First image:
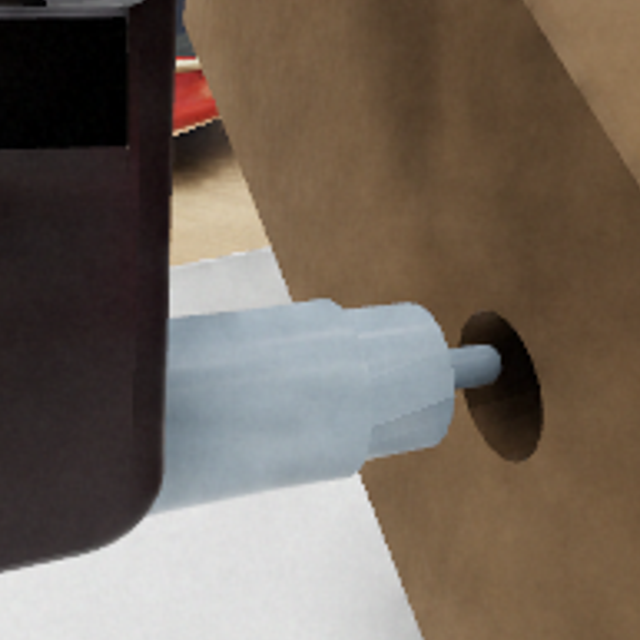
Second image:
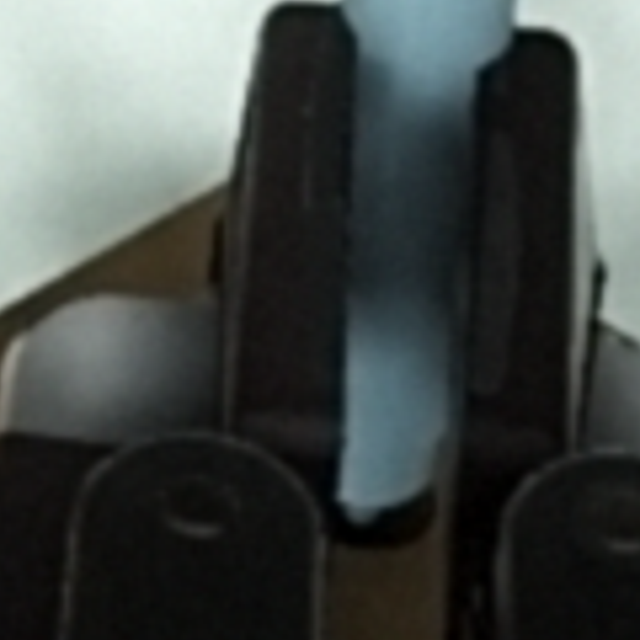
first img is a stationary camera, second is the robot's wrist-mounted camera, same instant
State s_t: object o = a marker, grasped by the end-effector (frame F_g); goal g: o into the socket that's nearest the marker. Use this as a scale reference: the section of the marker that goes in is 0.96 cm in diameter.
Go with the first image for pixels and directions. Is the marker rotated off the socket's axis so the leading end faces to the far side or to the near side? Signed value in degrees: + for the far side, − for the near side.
4
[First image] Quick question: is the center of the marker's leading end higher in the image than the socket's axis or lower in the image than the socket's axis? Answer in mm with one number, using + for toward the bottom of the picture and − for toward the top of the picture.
-1.6
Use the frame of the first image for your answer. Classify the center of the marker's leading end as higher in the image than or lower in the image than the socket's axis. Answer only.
higher
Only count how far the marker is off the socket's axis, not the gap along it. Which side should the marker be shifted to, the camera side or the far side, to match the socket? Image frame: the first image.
The far side, 1.4 mm.
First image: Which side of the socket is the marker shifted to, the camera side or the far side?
The camera side, 1.4 mm.
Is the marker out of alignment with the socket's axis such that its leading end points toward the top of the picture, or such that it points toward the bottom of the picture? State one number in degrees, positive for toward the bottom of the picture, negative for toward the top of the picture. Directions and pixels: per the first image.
5
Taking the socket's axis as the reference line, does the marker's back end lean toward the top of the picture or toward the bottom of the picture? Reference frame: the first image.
up
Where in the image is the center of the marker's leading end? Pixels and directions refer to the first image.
[498, 362]
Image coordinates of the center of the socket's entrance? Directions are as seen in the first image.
[497, 386]
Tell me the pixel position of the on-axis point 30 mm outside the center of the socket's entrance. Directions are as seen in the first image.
[61, 504]
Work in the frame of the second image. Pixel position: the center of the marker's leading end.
[360, 515]
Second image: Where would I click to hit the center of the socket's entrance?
[366, 500]
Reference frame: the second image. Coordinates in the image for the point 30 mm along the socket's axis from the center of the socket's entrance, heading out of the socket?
[414, 182]
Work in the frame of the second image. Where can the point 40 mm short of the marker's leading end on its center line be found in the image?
[415, 112]
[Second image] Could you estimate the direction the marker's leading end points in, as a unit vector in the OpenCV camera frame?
[-0.07, 0.76, 0.65]
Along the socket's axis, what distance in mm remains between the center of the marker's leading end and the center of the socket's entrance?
0.3 mm
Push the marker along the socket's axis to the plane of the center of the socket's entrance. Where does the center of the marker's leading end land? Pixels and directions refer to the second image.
[360, 518]
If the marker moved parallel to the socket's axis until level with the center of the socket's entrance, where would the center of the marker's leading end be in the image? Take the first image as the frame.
[501, 361]
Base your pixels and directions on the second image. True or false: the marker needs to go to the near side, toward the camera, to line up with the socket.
False
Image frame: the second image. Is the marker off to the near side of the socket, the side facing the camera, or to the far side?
near
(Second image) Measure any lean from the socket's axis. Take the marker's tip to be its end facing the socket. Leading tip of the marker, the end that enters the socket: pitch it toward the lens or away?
Toward the lens
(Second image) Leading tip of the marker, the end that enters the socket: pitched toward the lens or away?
Away
